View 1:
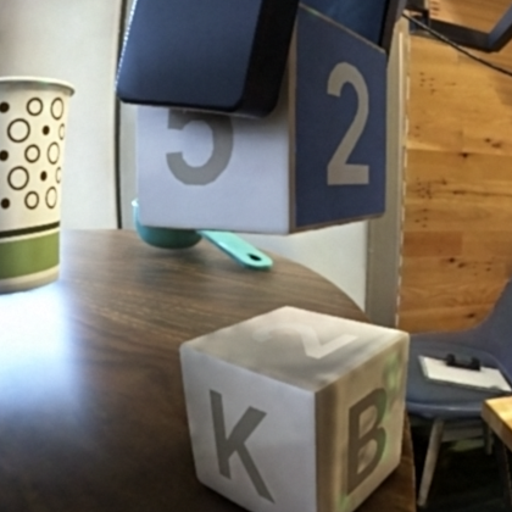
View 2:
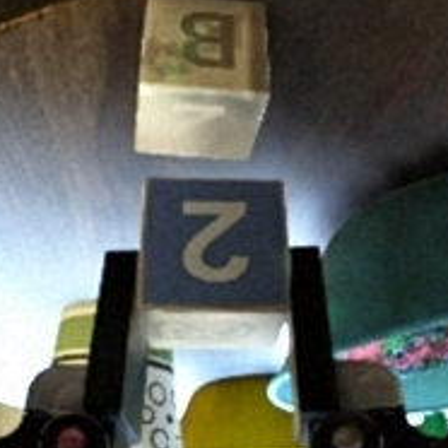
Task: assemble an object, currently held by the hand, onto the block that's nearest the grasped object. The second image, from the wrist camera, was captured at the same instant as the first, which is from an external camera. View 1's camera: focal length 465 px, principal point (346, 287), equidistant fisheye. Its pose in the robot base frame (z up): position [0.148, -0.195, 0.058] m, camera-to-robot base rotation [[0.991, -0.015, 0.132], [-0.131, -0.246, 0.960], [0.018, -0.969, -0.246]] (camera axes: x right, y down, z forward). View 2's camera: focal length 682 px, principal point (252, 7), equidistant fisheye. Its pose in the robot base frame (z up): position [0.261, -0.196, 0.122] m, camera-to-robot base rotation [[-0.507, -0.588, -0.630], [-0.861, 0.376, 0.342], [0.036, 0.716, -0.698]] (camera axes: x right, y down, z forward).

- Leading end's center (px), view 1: (266, 221)
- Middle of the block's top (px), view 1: (297, 337)
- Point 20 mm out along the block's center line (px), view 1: (296, 221)
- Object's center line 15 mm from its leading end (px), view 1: (265, 127)
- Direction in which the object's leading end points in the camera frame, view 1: [-0.01, 0.97, 0.24]
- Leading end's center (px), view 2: (212, 208)
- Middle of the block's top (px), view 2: (198, 126)
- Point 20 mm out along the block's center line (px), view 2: (197, 200)
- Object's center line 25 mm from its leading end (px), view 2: (213, 312)
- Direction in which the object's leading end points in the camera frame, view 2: [-0.03, -0.72, 0.69]
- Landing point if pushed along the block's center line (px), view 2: (212, 134)
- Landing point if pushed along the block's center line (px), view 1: (268, 339)

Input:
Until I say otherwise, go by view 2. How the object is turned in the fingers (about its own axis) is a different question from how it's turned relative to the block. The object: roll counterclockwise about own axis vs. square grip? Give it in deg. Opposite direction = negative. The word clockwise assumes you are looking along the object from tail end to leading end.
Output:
-7

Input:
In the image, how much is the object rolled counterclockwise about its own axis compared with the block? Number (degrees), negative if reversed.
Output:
5

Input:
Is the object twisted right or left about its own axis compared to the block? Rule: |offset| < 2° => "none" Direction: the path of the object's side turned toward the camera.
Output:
Left

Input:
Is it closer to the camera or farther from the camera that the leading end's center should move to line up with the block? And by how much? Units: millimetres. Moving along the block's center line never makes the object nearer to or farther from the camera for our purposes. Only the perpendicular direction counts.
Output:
Closer, 3.7 mm
